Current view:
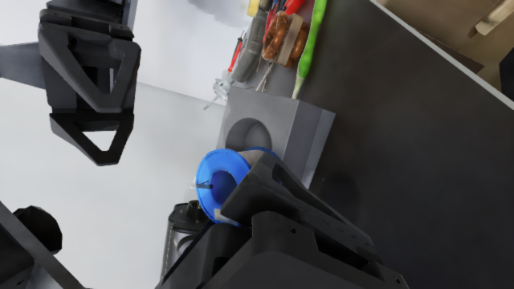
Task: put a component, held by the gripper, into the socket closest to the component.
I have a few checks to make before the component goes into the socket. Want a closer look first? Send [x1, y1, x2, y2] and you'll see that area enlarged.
[150, 59, 380, 289]
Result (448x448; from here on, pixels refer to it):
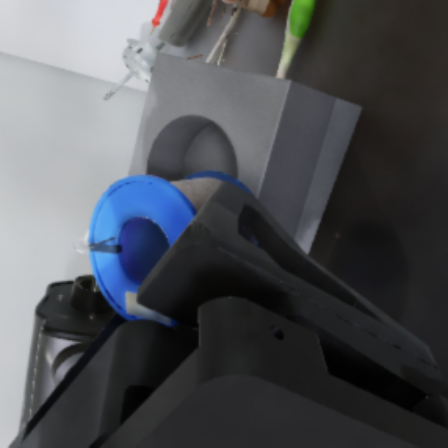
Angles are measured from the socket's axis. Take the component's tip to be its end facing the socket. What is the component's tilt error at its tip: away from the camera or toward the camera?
The tip is off by 3° away from the camera.
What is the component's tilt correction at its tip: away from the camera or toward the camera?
The tip needs 3° toward the camera.
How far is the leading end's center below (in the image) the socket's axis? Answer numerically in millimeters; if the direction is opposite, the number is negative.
23.5
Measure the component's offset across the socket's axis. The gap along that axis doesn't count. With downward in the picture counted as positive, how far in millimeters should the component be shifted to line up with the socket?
-23.5 mm
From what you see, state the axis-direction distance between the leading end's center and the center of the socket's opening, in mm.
2.9 mm
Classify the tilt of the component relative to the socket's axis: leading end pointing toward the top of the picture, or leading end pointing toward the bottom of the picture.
up
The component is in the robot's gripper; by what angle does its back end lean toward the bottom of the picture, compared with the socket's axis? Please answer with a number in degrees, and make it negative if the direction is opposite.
5
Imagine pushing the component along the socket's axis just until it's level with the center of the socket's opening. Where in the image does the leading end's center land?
(217, 229)
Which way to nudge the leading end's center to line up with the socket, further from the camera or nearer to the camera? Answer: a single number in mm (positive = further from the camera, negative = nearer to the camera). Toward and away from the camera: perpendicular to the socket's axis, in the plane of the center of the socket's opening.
13.1
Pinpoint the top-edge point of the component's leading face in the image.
(206, 170)
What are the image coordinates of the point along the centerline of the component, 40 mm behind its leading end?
(144, 251)
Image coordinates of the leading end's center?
(212, 230)
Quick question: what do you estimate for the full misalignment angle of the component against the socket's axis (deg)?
6°
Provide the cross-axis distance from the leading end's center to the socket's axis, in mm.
26.9 mm
